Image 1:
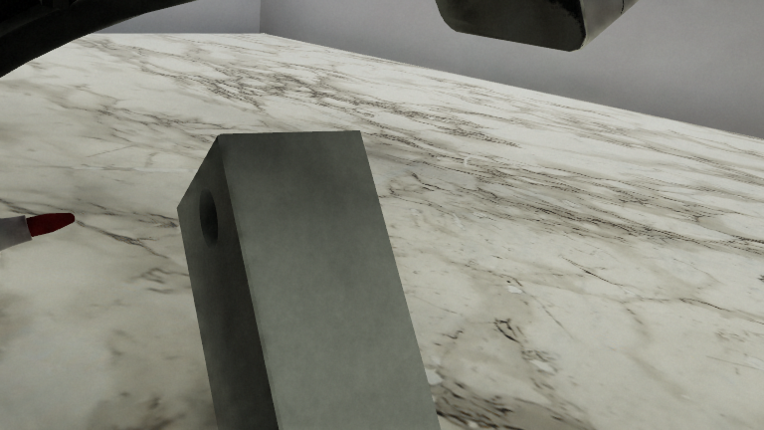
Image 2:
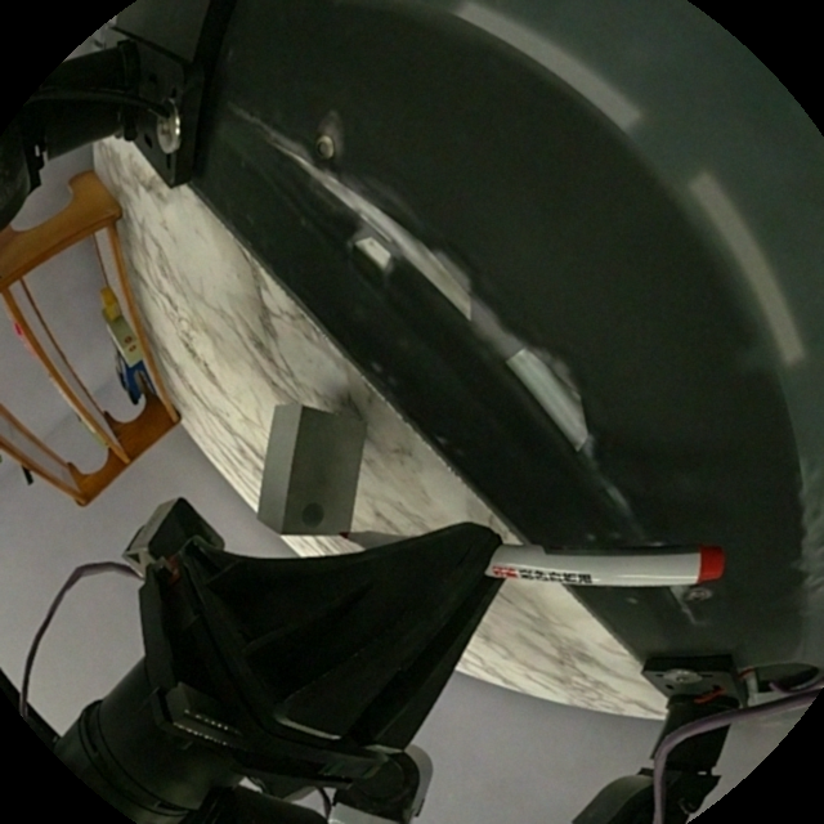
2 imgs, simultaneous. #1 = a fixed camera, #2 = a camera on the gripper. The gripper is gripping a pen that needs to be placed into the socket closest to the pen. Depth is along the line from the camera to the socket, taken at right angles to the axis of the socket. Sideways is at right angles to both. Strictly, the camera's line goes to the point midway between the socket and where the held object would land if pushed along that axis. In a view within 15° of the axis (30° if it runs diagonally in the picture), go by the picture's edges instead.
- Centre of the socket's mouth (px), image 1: [208, 218]
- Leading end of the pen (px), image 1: [74, 217]
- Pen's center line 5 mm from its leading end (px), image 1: [42, 224]
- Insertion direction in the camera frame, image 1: [0.83, -0.11, 0.54]
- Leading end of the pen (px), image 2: [339, 534]
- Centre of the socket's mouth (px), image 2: [313, 515]
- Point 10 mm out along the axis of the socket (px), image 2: [324, 520]
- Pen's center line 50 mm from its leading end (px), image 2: [444, 553]
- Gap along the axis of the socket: 23 mm
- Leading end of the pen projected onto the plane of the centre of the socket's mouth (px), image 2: [311, 520]
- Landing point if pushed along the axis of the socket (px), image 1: [206, 204]
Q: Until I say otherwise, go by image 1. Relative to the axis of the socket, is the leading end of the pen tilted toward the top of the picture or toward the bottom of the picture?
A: Up
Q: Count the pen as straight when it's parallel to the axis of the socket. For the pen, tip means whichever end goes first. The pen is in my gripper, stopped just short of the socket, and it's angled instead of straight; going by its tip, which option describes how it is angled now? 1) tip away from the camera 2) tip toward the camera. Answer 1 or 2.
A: 2
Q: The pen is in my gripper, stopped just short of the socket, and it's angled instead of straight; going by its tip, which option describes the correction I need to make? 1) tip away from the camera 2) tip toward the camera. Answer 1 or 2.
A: 1
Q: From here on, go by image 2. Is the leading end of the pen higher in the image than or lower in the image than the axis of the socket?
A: Lower
